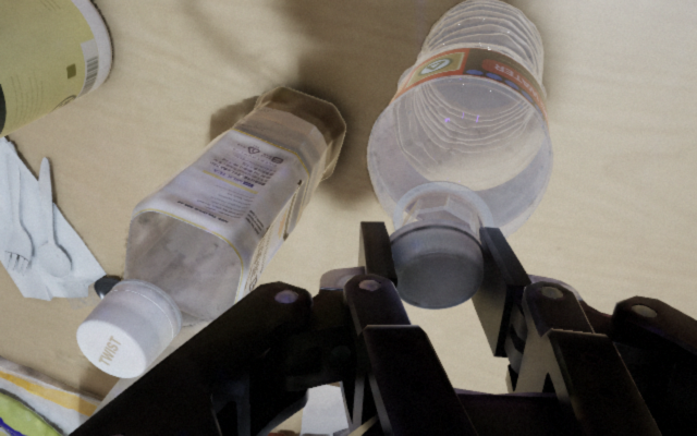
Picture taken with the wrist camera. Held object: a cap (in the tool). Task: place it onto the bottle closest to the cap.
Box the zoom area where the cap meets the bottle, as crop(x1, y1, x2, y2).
crop(360, 140, 540, 320)
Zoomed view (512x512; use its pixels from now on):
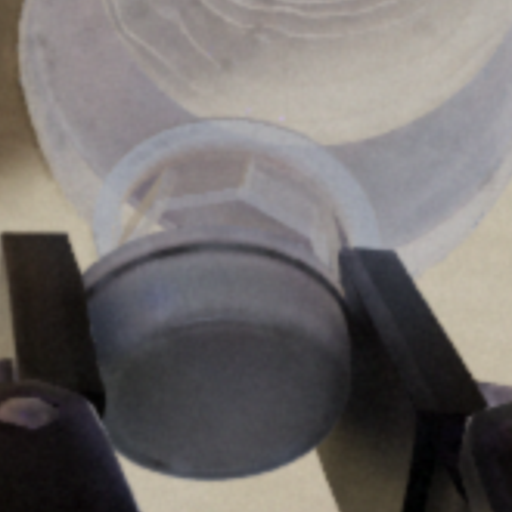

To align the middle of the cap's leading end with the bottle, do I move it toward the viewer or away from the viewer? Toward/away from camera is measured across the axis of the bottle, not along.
Toward

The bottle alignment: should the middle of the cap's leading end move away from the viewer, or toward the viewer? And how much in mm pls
2.8 mm toward

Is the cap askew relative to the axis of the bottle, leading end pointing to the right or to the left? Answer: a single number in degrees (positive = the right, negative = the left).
-15

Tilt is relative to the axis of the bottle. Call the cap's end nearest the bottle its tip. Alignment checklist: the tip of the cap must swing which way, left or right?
right

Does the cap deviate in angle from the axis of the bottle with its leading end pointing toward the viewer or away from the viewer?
Toward

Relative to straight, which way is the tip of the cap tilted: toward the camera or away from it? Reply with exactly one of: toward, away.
toward

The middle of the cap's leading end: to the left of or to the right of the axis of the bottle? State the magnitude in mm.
1.5 mm left

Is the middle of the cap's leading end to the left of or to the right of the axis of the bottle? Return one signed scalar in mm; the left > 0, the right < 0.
1.5

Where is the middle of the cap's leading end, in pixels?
(201, 324)

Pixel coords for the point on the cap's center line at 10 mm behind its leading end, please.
(212, 392)

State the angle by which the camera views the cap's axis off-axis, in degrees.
43

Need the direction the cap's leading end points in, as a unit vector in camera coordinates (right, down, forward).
[0.01, -0.63, 0.78]

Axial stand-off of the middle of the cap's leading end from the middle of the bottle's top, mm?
3.8 mm

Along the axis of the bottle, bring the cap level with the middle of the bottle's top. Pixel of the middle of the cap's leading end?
(206, 303)

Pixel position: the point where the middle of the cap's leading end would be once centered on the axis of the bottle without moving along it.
(220, 306)
